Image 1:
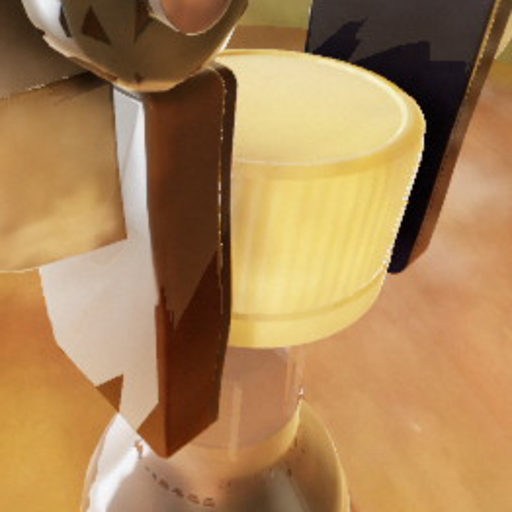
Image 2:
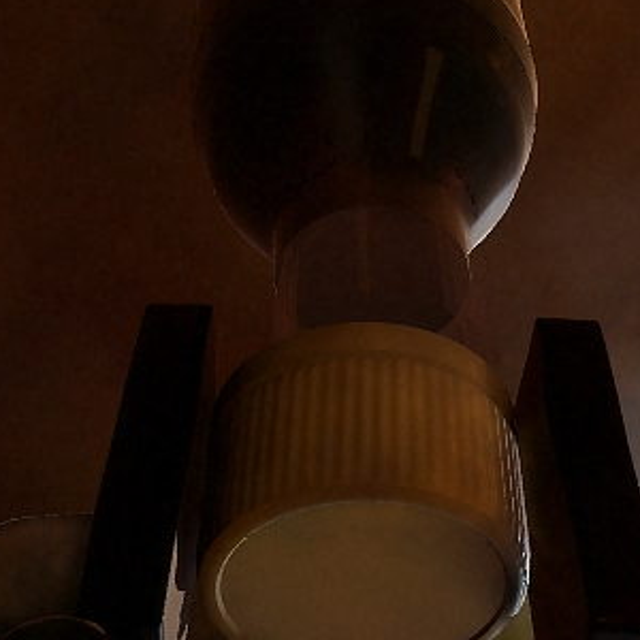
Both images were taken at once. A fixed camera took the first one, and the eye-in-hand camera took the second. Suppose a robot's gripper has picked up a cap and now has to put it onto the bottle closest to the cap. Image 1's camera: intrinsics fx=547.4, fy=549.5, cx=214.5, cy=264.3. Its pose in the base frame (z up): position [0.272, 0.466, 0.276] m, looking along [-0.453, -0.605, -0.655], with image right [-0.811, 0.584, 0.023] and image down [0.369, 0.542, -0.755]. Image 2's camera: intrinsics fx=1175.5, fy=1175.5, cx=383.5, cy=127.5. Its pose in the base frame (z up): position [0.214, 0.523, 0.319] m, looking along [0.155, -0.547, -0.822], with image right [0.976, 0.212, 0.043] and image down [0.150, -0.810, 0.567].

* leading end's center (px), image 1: (249, 249)
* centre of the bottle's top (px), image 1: (214, 308)
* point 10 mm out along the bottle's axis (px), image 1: (216, 252)
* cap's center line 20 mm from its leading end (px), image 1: (261, 96)
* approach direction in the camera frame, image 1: [-0.02, 0.76, 0.65]
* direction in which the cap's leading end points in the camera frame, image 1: [-0.02, 0.77, 0.63]
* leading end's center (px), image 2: (363, 430)
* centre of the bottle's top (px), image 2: (384, 377)
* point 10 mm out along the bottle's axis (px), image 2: (388, 444)
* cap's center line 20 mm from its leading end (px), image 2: (364, 597)
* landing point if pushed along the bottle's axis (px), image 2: (360, 359)
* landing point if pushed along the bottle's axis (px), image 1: (244, 308)

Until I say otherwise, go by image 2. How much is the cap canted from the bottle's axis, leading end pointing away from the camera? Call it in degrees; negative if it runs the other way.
-1

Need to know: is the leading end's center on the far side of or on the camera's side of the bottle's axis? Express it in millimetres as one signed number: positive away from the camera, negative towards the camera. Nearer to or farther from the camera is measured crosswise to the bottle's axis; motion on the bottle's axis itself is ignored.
-3.2

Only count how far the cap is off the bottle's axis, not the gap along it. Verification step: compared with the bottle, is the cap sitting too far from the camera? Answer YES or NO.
NO

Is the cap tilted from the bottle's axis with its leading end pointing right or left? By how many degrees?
right, 1°

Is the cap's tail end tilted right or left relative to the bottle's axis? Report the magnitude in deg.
left, 1°

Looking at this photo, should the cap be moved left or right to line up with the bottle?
It should be moved right.

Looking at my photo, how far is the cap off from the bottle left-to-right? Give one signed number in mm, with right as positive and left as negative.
-2.7 mm

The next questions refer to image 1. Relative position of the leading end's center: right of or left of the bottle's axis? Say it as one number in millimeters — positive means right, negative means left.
4.1

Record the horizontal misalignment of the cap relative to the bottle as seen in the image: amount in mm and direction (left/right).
4.1 mm right
